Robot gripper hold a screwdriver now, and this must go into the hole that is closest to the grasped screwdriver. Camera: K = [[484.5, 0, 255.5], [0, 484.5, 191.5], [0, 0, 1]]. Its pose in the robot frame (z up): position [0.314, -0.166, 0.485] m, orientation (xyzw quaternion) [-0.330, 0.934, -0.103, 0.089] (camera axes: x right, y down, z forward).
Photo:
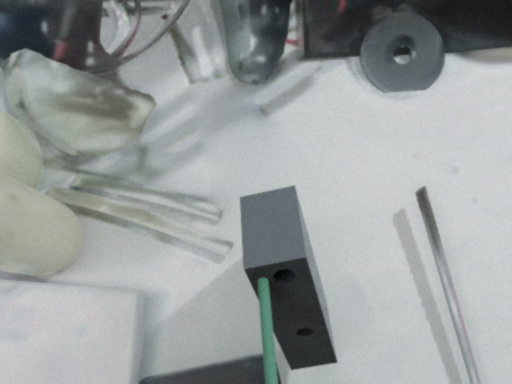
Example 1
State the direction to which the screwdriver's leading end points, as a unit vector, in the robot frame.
[0.64, -0.61, -0.47]
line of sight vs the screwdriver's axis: 57°
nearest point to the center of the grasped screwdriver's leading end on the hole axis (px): (284, 277)
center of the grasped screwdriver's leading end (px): (263, 280)
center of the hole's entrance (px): (284, 276)
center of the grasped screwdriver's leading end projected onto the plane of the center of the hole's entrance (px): (263, 279)
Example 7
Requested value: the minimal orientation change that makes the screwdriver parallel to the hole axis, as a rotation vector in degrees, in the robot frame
[0, 0, 0]
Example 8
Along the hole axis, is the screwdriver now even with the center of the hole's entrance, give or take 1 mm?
yes
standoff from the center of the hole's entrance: 0.6 mm
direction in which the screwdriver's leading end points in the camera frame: [-0.06, -0.73, 0.68]
